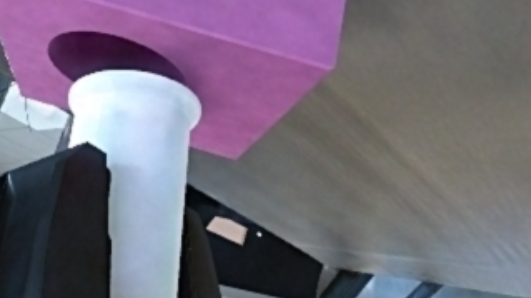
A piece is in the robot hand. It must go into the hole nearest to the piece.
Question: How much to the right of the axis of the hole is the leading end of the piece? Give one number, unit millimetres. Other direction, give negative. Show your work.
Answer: Leading end at (134, 103), hole at (116, 72)
Gap along the axis ≈ 5.9 mm
Pushed straight in, it lands at (141, 81)
Its miss has a component of 26.4 px right
Scale that way ≈ 4.37 px/mm
Offset = 26.4 / 4.37 = 6.0 mm
Final answer: +6.0

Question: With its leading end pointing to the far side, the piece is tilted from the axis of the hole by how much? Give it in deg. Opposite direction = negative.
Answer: +5

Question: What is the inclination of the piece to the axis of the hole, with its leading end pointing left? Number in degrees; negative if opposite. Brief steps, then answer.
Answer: Leading end at (134, 103)
30 mm back along its center line: (116, 237)
If it were straight, that would be at (94, 233)
The difference has a component of 21.7 px right
At about 4.95 px/mm, that's 21.7 / 4.95 = 4.4 mm
Its rear end leans asin(4.4 / 30) = 8° that way, so its leading end points left
Final answer: +8
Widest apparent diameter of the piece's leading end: 133 px
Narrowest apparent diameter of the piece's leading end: 60 px
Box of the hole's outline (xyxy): [47, 30, 186, 106]
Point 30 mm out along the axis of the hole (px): (75, 197)
